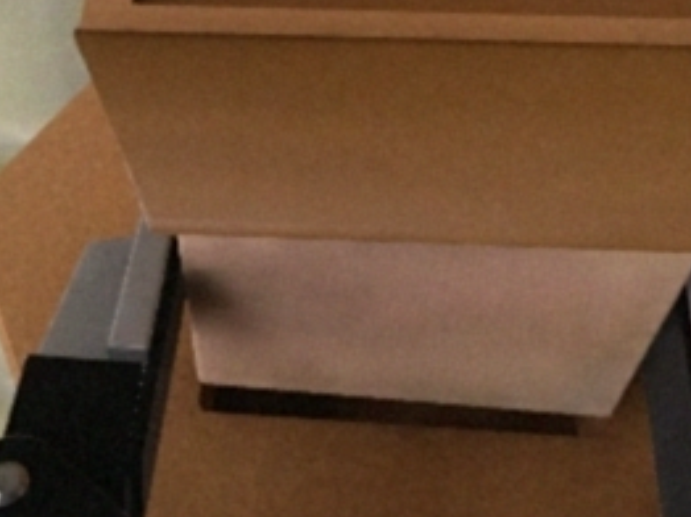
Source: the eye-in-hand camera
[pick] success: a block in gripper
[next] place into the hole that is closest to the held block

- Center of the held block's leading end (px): [413, 208]
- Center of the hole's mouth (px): [409, 235]
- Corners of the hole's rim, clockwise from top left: [246, 68], [578, 89], [607, 437], [195, 419]
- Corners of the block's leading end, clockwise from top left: [250, 34], [586, 62], [610, 418], [196, 393]
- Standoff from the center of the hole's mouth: 8.5 mm
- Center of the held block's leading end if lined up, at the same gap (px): [413, 207]
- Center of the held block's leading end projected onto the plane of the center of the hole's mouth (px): [409, 235]

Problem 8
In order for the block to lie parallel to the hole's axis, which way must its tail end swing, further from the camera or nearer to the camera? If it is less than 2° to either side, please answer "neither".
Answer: Further

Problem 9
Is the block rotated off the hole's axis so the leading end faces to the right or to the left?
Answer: Left

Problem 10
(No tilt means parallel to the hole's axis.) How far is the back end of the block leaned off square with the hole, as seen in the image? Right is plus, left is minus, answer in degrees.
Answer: 2°
